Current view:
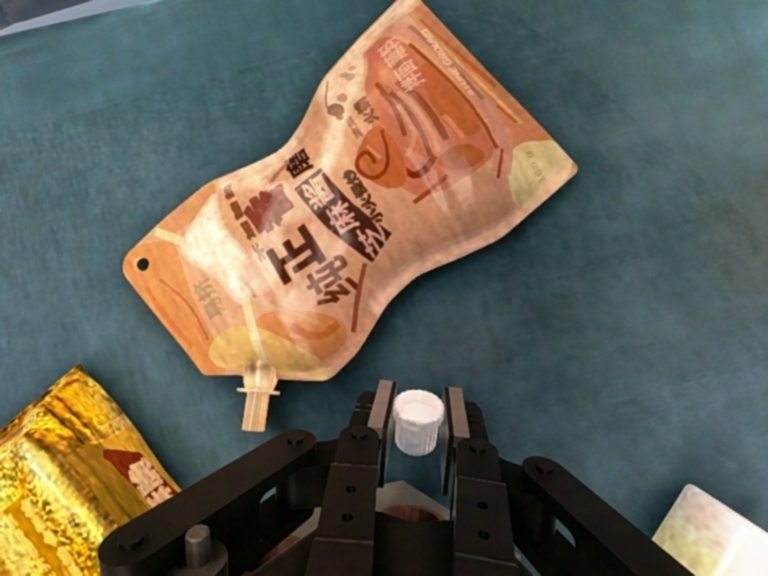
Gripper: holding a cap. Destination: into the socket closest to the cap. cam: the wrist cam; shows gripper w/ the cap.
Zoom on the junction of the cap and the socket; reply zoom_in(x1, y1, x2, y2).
zoom_in(290, 330, 520, 560)
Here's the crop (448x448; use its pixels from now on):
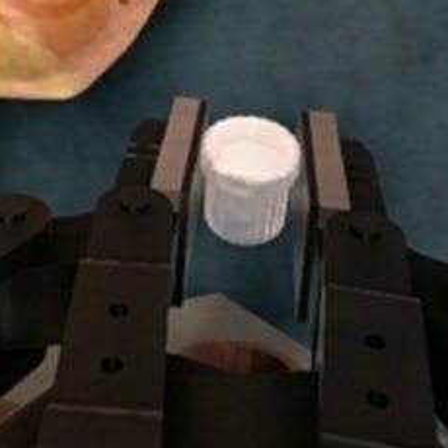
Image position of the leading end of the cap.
[244, 217]
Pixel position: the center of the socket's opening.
[237, 370]
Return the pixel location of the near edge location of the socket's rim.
[236, 397]
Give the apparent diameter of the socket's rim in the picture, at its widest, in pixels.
110
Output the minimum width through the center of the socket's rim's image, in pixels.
51
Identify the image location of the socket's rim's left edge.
[183, 364]
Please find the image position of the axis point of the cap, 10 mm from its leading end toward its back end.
[247, 177]
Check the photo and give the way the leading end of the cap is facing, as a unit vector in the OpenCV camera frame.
[-0.04, 0.90, 0.43]
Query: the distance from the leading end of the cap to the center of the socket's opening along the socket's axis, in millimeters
28.2
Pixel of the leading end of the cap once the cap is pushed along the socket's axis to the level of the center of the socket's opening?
[235, 362]
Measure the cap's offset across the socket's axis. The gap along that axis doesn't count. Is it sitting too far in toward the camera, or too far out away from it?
Too far out away from it
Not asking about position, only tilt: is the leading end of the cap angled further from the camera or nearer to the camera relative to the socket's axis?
further
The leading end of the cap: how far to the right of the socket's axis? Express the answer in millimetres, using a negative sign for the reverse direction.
-0.6
